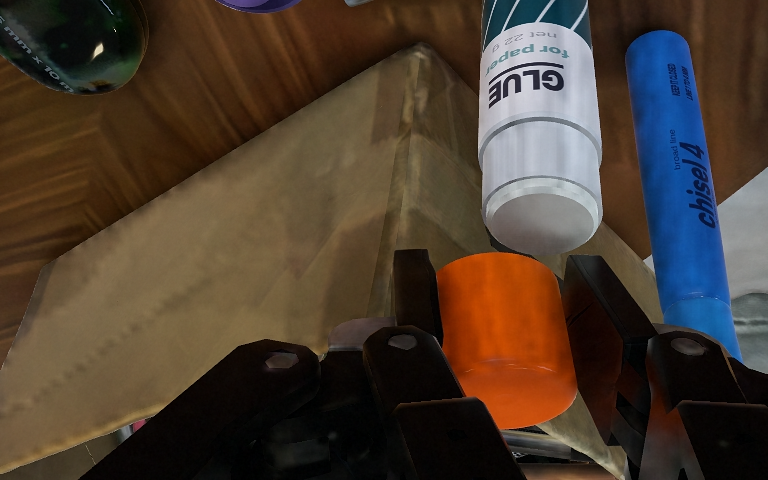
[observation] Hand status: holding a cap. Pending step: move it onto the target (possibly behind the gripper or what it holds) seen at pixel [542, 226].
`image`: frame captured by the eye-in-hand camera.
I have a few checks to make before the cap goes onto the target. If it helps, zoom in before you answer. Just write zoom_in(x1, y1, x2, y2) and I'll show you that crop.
zoom_in(320, 110, 690, 480)
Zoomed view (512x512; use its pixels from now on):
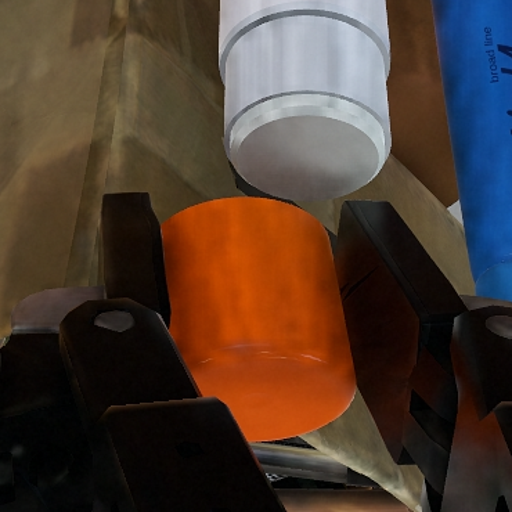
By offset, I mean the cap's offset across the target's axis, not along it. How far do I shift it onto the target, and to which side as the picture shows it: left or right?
11 mm to the right
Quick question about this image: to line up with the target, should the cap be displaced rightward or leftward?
It should be displaced rightward.
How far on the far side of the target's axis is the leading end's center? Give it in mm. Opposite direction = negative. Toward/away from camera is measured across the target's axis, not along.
8
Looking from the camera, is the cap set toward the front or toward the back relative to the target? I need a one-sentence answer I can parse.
It is set toward the back.
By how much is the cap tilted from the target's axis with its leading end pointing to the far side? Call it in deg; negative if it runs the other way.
1
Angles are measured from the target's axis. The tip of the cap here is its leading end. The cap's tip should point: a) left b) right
b
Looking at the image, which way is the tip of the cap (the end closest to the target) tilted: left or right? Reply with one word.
left
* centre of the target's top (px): x=308, y=161
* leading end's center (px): x=237, y=251
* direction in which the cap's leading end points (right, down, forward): [0.00, -0.78, 0.63]
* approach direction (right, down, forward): [0.10, -0.79, 0.60]
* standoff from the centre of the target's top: 11 mm
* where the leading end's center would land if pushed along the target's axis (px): x=238, y=194
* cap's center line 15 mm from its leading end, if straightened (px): x=235, y=338
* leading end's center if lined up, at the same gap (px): x=309, y=219
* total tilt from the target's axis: 6°
